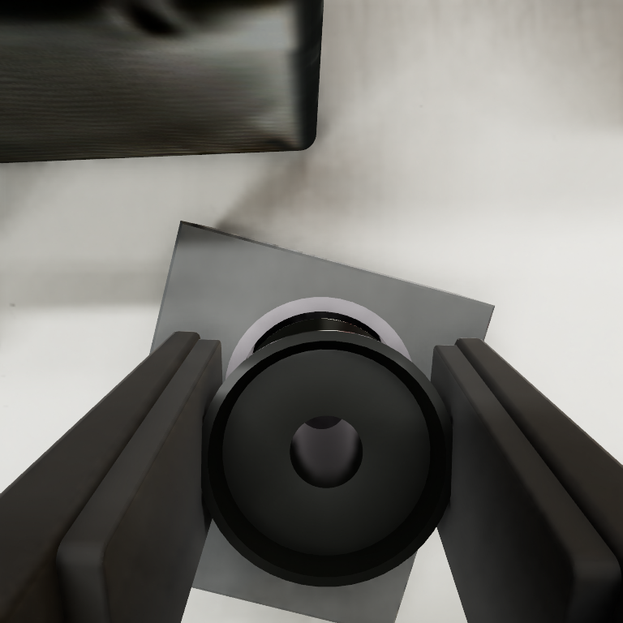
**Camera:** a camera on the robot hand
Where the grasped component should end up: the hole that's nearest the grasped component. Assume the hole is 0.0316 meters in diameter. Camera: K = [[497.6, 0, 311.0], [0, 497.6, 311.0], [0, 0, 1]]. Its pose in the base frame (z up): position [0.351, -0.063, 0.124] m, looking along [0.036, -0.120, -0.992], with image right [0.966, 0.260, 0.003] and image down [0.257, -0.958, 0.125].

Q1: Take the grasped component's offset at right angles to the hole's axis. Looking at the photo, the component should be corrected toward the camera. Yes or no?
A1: Yes
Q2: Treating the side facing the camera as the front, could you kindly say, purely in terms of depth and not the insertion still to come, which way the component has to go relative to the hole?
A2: Toward the front
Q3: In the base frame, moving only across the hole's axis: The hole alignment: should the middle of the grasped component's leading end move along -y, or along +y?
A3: +y
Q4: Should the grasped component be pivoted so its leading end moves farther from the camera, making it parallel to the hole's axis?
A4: No
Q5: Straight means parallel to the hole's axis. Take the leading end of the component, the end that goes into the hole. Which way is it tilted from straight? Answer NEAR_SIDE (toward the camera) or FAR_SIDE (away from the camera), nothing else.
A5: FAR_SIDE
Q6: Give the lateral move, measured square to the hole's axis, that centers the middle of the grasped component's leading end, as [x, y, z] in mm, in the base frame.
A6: [-0.2, 0.7, 0.0]
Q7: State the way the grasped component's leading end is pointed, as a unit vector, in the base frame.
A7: [0.03, -0.09, -1.00]
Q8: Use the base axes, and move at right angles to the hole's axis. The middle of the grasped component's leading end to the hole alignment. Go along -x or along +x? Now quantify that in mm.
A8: 0 mm
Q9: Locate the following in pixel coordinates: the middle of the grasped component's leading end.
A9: (321, 400)
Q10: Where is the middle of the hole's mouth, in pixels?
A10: (320, 392)
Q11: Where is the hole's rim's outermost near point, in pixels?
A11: (314, 311)
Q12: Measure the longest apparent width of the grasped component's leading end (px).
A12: 165
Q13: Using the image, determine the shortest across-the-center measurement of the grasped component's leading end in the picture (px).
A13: 163
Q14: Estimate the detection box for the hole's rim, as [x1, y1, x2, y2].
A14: [239, 311, 402, 470]
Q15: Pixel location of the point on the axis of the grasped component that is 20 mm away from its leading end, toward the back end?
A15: (324, 428)
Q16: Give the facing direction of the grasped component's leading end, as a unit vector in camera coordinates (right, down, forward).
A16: [0.00, -0.03, 1.00]
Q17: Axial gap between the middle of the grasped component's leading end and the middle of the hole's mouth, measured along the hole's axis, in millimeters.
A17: 3 mm
